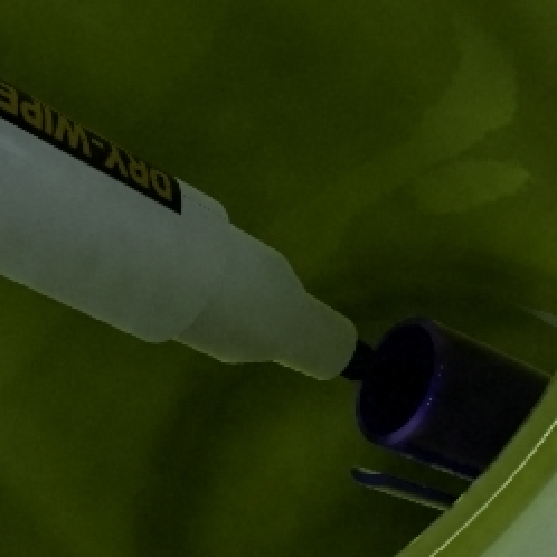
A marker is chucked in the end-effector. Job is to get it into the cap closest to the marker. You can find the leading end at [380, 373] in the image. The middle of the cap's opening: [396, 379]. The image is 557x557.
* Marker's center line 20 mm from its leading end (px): [245, 304]
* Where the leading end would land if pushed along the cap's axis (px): [396, 380]
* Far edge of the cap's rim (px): [367, 367]
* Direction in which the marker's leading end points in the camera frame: [0.73, 0.32, 0.61]
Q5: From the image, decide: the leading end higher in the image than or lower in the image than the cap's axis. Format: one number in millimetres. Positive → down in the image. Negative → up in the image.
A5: 0.0
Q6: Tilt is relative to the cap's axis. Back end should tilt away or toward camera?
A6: away
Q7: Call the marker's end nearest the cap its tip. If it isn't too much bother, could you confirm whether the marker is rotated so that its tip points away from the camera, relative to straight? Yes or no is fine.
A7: Yes
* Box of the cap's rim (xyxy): [360, 324, 434, 435]
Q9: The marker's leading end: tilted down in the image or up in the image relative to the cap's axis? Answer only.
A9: Down
